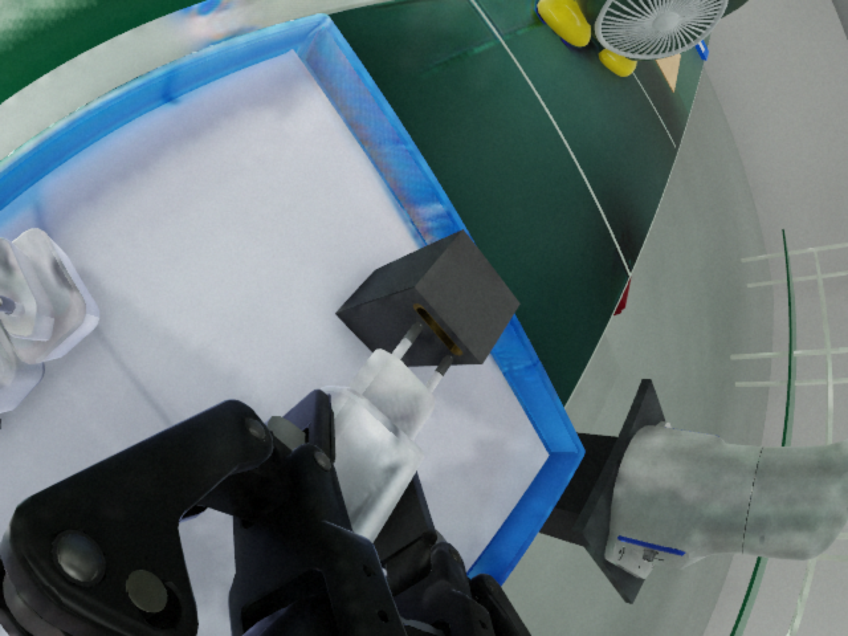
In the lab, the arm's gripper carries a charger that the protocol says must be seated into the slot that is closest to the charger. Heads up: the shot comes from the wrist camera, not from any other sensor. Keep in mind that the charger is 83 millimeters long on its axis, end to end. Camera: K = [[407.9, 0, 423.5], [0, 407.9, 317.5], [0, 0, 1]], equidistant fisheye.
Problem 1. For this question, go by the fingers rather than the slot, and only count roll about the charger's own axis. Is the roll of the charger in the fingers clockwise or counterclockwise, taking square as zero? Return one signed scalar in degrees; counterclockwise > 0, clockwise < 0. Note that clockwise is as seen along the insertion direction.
+3.2

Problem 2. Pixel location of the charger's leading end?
[435, 340]

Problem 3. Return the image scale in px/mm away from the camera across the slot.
1.3

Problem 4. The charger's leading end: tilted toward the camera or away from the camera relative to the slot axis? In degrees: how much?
away, 0.7 degrees

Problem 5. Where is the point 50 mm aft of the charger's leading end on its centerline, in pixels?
[360, 446]

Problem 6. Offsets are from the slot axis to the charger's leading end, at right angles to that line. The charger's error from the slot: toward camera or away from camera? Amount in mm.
Away from camera, 6.6 mm.

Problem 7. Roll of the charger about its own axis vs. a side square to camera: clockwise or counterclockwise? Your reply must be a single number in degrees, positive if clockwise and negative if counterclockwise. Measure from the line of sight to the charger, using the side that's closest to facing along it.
+24.8

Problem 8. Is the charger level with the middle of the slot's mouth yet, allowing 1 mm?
yes

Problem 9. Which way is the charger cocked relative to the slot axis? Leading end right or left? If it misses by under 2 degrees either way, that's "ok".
ok

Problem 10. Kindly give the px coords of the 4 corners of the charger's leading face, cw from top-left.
[414, 320], [419, 319], [456, 358], [450, 359]

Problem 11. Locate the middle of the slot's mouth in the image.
[438, 330]

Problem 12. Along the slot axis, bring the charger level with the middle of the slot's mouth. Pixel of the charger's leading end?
[436, 339]

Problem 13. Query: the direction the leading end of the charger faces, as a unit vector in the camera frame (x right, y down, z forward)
[0.53, -0.70, 0.48]
